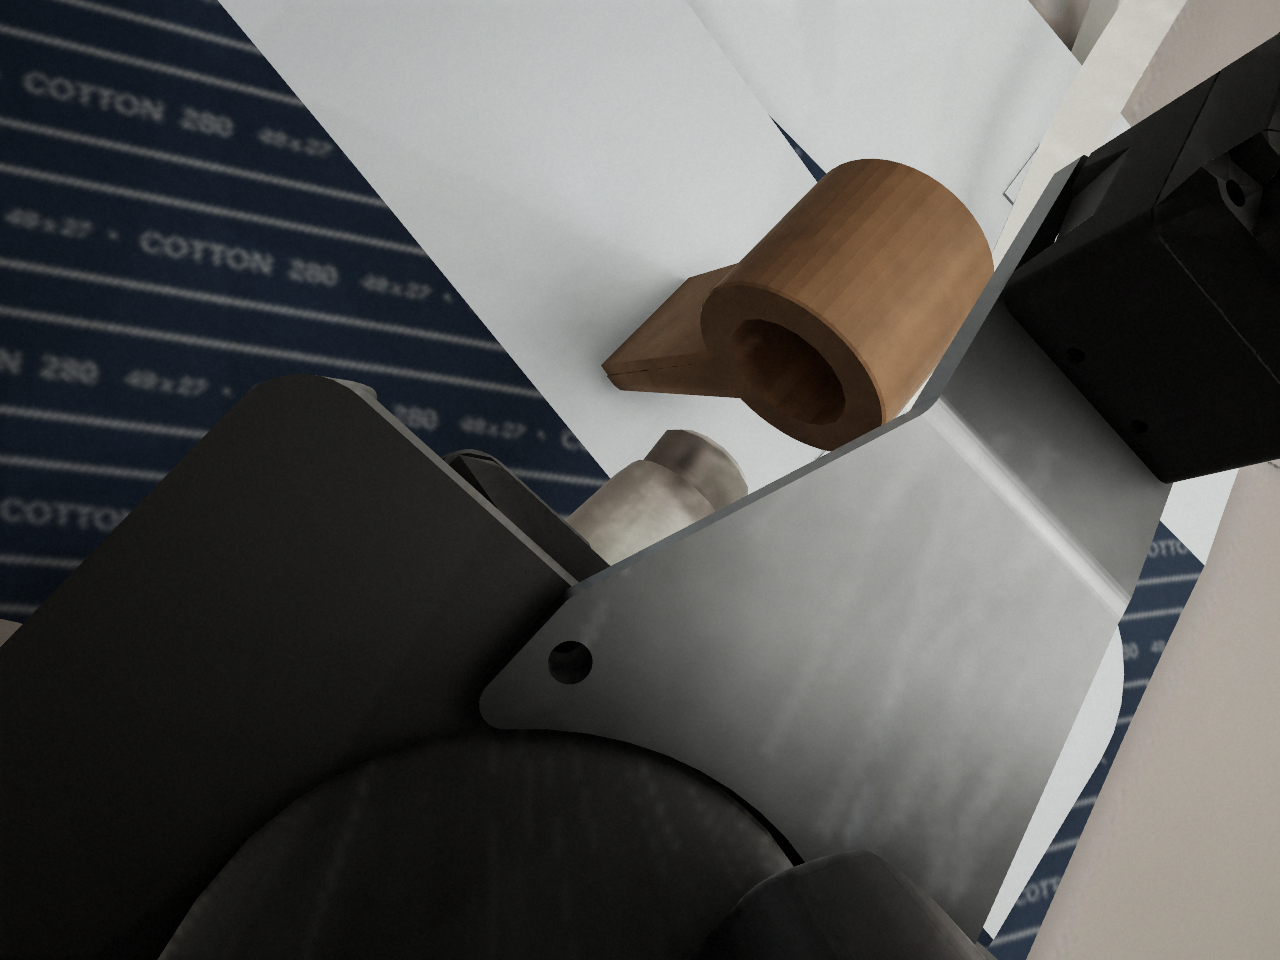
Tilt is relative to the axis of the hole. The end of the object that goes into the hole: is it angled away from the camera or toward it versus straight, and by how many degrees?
Away from the camera, 3.3°
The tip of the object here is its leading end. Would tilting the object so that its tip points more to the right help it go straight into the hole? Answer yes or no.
yes
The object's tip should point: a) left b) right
b
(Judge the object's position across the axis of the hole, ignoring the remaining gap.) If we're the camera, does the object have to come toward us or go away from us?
toward us
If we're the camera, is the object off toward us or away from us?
away from us
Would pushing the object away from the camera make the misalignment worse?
Yes
